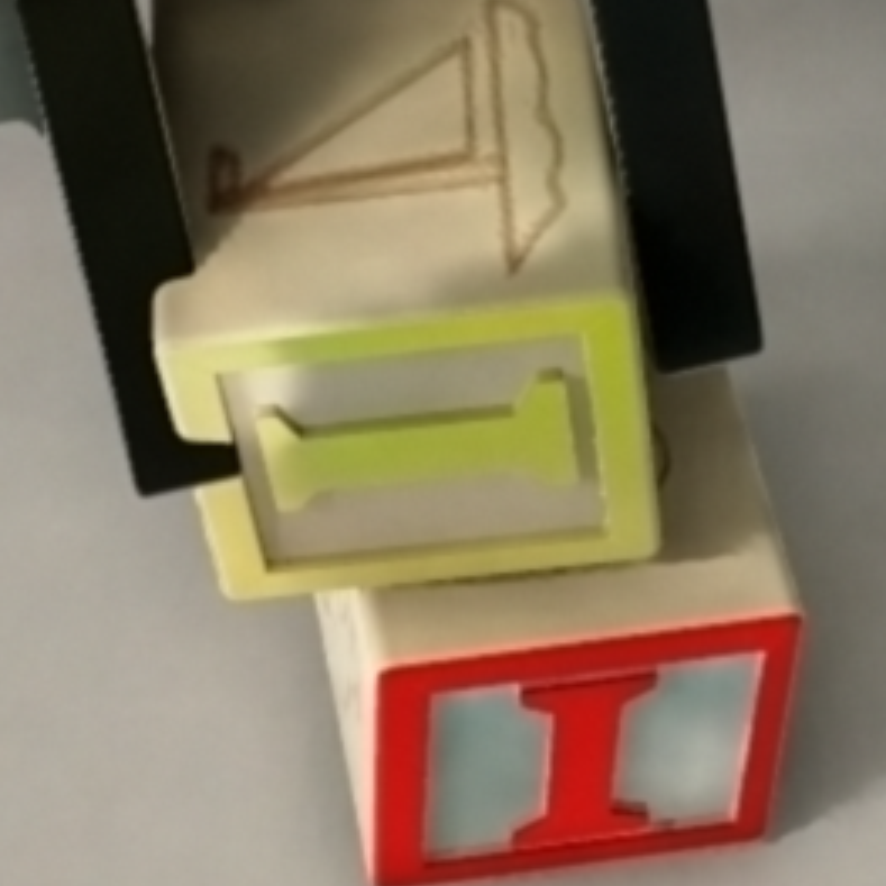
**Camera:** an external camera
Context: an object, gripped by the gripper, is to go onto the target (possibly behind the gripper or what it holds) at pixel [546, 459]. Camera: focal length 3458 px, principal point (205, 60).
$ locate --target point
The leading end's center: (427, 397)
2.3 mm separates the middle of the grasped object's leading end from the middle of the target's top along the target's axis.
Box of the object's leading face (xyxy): [213, 202, 663, 606]
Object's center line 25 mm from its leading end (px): (385, 172)
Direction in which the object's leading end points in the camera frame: [0.16, 0.66, 0.74]
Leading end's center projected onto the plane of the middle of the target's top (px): (426, 417)
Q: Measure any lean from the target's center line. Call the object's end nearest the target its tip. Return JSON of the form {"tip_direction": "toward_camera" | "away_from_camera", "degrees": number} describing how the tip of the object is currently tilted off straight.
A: {"tip_direction": "away_from_camera", "degrees": 2.4}
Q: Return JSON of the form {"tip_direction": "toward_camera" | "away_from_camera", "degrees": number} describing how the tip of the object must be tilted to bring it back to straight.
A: {"tip_direction": "toward_camera", "degrees": 2.4}
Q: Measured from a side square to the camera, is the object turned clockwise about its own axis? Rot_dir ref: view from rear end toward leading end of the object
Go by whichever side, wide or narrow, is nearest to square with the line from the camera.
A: Yes
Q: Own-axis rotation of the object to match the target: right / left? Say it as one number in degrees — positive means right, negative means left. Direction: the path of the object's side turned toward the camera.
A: 6.9
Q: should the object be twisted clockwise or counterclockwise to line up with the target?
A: counterclockwise
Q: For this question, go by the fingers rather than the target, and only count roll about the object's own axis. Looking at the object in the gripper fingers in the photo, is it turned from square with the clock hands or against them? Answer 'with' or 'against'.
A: with
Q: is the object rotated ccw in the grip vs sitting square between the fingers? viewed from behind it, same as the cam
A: no
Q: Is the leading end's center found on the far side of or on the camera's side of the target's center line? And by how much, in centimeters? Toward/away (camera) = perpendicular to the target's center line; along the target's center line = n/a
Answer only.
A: Far side, 0.31 cm
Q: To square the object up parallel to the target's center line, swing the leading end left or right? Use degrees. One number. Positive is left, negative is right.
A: 7.3
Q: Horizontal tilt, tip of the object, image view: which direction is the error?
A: Right
